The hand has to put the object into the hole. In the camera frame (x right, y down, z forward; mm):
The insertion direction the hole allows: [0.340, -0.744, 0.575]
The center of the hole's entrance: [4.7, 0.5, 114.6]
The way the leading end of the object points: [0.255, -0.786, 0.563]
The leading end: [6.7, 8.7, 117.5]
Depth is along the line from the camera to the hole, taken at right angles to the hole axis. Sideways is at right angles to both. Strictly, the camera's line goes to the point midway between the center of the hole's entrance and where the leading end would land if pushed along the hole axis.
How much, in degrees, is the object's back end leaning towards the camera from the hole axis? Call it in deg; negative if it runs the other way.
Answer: -1
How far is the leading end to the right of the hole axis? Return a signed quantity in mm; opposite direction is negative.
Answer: 4.7
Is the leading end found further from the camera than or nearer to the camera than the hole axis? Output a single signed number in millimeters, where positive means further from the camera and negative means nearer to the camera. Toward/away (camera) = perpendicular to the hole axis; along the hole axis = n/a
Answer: 6.6
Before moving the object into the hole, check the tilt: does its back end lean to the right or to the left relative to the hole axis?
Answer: right
